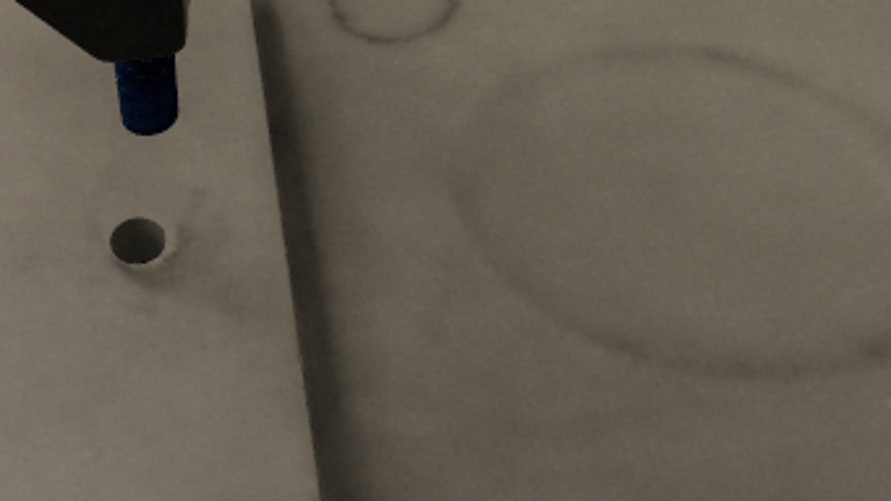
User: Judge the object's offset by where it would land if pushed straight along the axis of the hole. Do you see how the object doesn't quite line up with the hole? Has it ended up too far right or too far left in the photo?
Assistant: It's ended up too far right.
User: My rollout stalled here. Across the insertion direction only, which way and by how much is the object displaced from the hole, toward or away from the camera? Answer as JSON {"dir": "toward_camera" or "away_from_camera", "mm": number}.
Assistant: {"dir": "away_from_camera", "mm": 4.2}
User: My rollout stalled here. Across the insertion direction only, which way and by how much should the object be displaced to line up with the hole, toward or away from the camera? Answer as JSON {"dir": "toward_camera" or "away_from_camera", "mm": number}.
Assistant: {"dir": "toward_camera", "mm": 4.2}
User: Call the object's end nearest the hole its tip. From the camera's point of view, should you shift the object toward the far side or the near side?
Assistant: The near side
